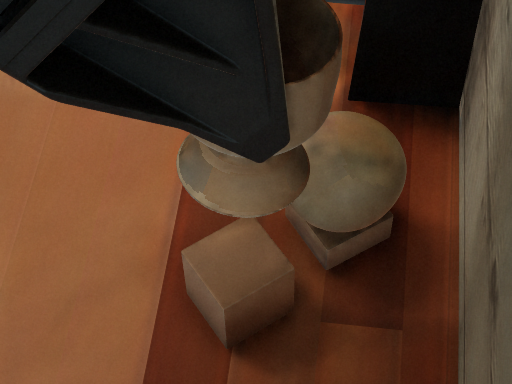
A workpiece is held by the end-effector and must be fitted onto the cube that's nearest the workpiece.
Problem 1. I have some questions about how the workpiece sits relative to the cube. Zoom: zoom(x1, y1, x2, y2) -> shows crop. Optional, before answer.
zoom(120, 40, 400, 320)
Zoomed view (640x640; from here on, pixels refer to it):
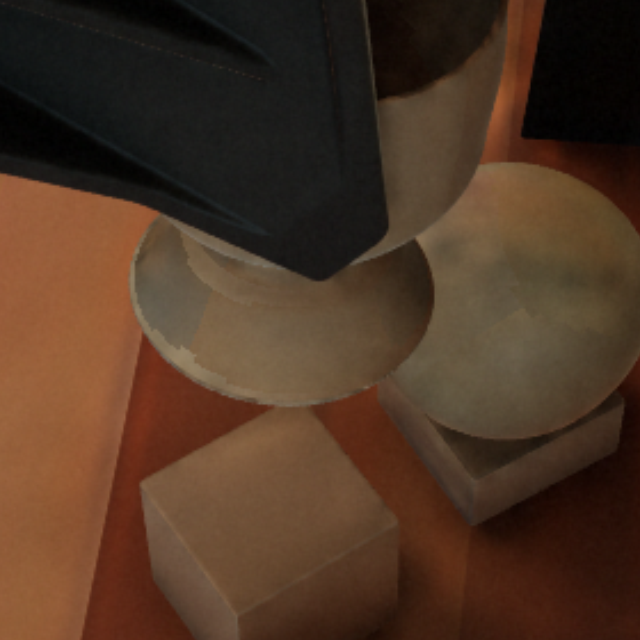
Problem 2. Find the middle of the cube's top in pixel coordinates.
[267, 500]
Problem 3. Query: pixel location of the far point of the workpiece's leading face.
[273, 185]
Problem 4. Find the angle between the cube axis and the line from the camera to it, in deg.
31
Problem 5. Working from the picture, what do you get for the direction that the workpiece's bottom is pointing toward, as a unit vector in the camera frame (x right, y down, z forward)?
[-0.07, 0.65, 0.76]
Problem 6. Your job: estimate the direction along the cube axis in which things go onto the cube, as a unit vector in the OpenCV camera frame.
[0.02, 0.57, 0.82]
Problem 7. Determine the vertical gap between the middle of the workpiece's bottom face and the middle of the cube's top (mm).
46.9
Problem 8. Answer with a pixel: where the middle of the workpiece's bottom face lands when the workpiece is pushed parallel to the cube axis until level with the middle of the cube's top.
[289, 477]
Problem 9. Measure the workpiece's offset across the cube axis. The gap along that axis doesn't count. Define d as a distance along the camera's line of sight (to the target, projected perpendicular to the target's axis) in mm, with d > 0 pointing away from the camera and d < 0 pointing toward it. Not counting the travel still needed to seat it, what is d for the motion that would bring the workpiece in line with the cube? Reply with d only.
-4.0
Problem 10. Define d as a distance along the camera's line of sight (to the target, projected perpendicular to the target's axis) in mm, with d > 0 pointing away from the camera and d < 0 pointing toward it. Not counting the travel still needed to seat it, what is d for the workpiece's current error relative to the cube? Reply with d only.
4.0
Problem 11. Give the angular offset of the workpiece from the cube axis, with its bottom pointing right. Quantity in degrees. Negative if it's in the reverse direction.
-5
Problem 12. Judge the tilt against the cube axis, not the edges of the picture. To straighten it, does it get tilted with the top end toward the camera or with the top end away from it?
Top toward
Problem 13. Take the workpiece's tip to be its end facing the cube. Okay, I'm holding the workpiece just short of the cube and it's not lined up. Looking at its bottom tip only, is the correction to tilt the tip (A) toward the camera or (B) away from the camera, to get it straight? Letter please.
B
